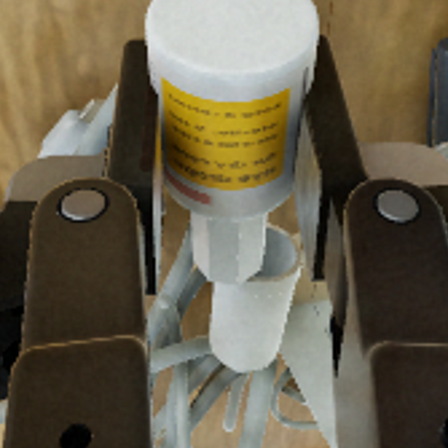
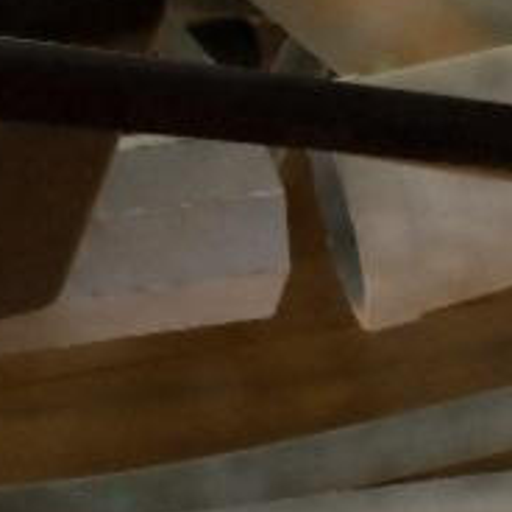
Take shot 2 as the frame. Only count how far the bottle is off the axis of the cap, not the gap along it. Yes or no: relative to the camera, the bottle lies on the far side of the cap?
No
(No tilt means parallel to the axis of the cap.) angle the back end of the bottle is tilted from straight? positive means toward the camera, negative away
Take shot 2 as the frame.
+15°
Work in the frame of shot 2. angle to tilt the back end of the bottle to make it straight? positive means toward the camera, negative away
-15°
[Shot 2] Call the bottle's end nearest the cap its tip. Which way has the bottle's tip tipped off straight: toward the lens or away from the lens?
Away from the lens, by 15°.
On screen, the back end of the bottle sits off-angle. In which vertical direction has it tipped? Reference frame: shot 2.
Up
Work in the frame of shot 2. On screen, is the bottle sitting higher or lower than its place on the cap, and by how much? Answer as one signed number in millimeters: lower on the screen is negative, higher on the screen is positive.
+0.9 mm
